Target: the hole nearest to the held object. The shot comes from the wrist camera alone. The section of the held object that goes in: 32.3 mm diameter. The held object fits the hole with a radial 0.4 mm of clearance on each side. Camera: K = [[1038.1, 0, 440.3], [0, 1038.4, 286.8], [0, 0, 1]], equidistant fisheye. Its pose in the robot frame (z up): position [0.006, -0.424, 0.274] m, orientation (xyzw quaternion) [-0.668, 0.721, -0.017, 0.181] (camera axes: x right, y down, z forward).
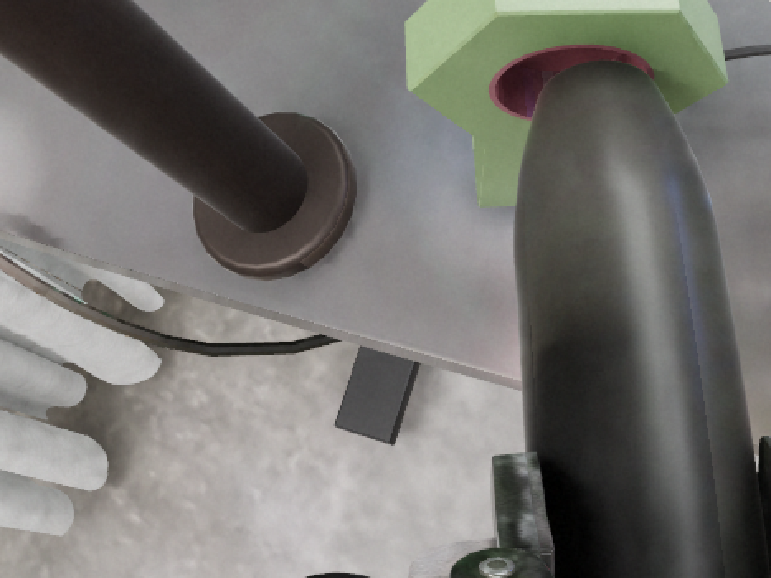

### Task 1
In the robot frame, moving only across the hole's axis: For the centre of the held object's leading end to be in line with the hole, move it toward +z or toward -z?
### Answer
-z
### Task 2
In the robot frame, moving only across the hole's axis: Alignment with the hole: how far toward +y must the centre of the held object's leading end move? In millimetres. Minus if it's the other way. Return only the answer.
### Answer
5.2
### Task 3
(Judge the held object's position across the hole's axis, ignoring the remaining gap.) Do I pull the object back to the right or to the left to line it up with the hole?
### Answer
left
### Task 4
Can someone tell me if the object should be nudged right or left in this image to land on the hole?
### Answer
It should be nudged left.
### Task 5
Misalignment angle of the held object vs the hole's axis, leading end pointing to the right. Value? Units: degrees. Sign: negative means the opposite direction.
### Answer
-1
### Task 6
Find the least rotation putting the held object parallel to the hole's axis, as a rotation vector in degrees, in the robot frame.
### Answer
[0, -11, -2]
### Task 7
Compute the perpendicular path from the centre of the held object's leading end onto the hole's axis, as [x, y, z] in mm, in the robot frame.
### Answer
[0.0, 5.2, -2.1]
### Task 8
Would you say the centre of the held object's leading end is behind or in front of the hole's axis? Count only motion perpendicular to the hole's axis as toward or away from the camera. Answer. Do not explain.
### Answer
in front
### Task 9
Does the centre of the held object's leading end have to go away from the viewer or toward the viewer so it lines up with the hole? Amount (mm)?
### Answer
away, 2.4 mm
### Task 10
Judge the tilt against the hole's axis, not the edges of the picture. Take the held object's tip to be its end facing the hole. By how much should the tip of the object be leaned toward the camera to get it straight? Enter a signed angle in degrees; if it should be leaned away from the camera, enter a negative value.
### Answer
11°
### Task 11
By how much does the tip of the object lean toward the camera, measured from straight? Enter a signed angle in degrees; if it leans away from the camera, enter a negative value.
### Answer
-11°
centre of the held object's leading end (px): (596, 95)
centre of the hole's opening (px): (571, 86)
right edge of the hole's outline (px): (650, 78)
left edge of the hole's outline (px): (493, 94)
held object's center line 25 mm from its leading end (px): (610, 197)
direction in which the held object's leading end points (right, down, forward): [-0.02, -0.88, 0.47]
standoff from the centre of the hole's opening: 4.0 mm
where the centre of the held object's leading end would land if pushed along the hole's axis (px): (595, 78)
